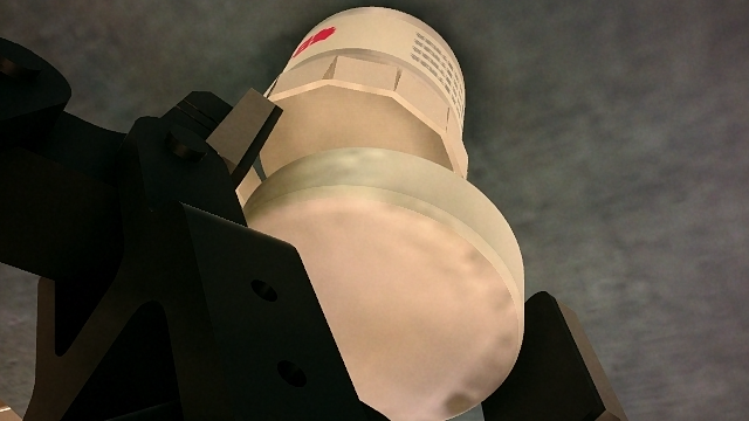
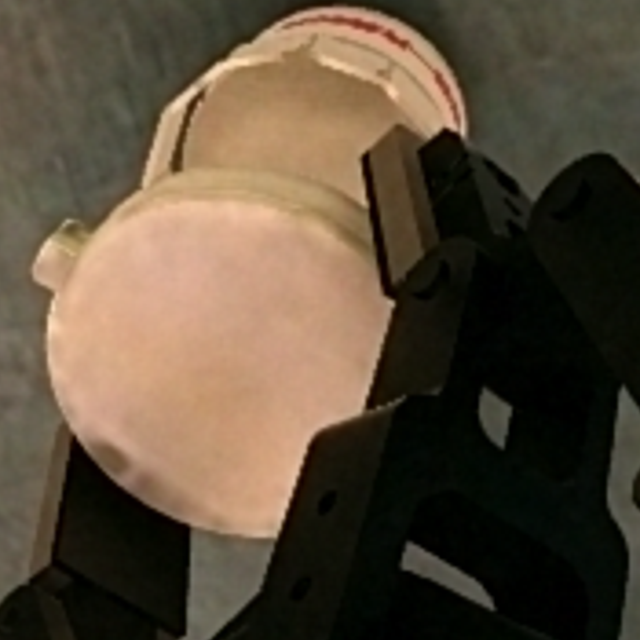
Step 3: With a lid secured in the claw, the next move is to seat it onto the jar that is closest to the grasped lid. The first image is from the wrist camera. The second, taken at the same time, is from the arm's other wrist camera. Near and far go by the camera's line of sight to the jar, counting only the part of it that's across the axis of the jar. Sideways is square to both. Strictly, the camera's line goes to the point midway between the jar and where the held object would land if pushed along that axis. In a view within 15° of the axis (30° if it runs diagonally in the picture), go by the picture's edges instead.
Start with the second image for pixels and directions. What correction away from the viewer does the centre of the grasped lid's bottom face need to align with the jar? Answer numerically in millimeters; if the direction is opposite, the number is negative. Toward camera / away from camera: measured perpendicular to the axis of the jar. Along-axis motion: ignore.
-9
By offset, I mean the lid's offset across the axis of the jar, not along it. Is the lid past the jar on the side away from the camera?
Yes
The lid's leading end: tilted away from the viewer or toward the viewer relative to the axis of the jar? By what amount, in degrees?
1.7 degrees away
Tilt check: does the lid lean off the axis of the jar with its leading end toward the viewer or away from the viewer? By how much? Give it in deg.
1.7 degrees away
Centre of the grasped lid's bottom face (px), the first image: (375, 273)
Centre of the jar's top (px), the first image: (346, 188)
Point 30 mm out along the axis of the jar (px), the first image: (317, 282)
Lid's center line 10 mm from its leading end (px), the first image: (365, 310)
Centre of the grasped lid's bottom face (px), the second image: (253, 336)
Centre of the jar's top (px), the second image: (295, 204)
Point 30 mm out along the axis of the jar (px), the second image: (250, 278)
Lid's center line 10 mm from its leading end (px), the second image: (238, 367)
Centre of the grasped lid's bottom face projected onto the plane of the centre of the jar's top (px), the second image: (292, 262)
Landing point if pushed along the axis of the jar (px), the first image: (393, 188)
